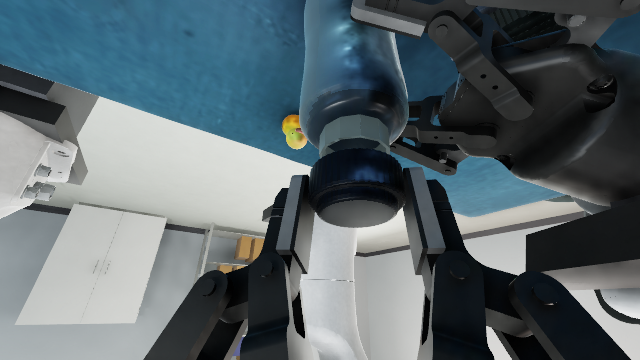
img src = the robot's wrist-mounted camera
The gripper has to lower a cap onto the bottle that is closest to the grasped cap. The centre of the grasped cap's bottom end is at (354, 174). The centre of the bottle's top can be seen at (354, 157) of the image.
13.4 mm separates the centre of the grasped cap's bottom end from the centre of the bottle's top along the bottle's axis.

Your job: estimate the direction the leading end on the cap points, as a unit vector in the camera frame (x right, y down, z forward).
[0.04, -0.87, 0.50]
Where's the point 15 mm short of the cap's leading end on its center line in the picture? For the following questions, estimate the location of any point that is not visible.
(355, 204)
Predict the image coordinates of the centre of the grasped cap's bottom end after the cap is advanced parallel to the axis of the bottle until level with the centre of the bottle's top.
(353, 150)
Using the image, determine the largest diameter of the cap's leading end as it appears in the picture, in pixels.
92 px
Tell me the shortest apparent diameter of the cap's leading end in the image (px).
48 px
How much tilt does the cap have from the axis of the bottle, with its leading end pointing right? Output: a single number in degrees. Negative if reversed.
0
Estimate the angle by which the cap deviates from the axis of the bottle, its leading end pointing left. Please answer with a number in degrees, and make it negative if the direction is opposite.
0
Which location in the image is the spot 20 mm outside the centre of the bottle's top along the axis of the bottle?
(355, 193)
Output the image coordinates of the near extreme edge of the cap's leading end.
(353, 147)
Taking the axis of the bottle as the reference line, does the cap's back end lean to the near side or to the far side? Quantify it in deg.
near side, 4 degrees
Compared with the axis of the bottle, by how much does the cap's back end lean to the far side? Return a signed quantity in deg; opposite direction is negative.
-4
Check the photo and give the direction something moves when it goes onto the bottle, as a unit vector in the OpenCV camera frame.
[0.03, -0.90, 0.44]
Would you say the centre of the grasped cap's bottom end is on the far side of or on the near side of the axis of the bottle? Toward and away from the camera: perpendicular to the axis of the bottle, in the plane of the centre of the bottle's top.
near side
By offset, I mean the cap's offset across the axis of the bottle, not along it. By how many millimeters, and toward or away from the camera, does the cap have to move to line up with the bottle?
6.4 mm away from the camera.
